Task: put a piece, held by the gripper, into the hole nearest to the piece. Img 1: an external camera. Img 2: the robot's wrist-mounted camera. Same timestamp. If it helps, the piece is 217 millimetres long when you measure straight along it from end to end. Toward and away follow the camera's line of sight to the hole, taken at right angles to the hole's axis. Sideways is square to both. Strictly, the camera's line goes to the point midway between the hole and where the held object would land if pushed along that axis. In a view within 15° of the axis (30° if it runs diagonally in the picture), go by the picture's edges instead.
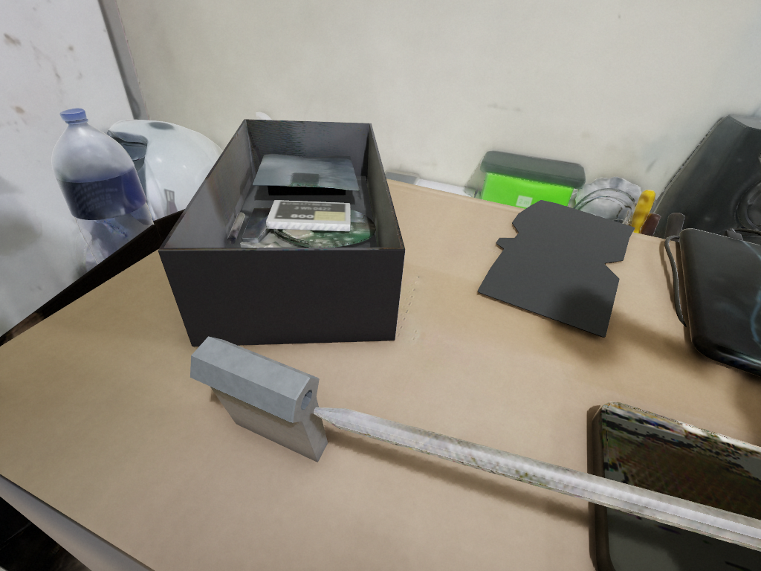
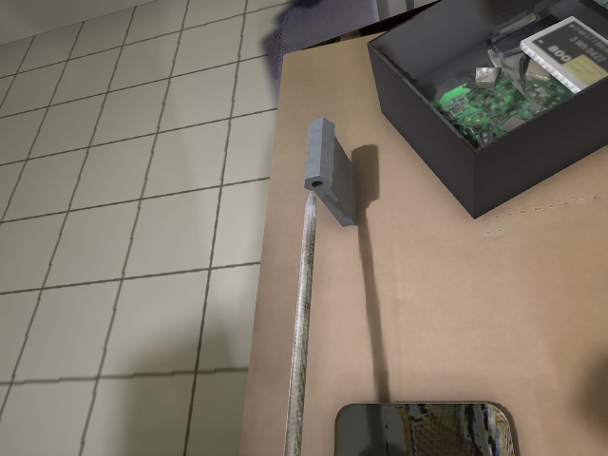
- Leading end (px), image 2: (312, 191)
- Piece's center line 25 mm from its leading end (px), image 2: (309, 231)
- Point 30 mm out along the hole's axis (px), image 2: (314, 238)
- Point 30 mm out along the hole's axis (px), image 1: (402, 440)
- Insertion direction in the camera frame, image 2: [0.06, -0.86, 0.51]
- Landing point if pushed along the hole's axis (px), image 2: (312, 184)
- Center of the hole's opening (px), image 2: (318, 184)

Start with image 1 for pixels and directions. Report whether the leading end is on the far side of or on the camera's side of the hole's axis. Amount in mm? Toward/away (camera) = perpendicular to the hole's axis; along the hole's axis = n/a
2 mm to the camera's side

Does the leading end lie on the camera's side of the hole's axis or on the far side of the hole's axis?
Camera's side
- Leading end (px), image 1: (315, 410)
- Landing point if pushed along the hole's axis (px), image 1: (302, 405)

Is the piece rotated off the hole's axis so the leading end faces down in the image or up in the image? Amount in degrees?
7° down
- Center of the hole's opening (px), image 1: (306, 399)

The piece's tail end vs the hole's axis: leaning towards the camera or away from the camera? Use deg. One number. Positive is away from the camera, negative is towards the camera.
-7
